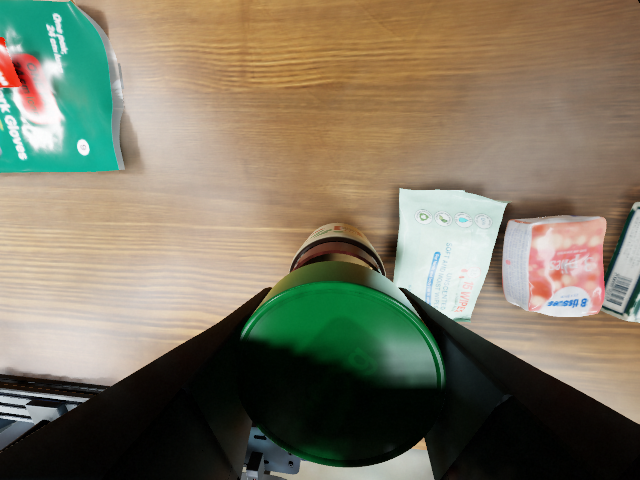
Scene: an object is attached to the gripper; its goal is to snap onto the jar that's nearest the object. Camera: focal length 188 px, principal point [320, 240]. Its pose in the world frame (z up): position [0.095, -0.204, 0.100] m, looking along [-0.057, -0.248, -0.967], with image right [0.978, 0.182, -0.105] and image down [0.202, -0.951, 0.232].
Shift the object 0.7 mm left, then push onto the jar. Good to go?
No. Tilt the object's tail end 4.2° to the far side, pivoting on its leading end. Then make that move, and guide it straight on.

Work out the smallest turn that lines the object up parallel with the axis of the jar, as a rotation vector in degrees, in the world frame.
[4, 0, 0]

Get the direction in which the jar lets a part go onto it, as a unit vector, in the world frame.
[0.00, 0.00, -1.00]

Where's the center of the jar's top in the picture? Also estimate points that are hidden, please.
[335, 299]

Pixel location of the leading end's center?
[335, 338]

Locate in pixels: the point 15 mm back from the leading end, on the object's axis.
[334, 368]

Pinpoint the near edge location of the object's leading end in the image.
[338, 260]

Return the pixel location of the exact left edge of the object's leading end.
[257, 331]

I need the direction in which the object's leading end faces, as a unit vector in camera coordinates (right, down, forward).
[0.10, -0.16, 0.98]

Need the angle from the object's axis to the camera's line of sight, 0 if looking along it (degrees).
36.9

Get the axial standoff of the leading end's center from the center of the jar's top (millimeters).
29.5

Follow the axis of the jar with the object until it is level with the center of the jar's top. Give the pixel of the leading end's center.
[336, 300]

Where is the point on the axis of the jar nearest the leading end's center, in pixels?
[333, 338]
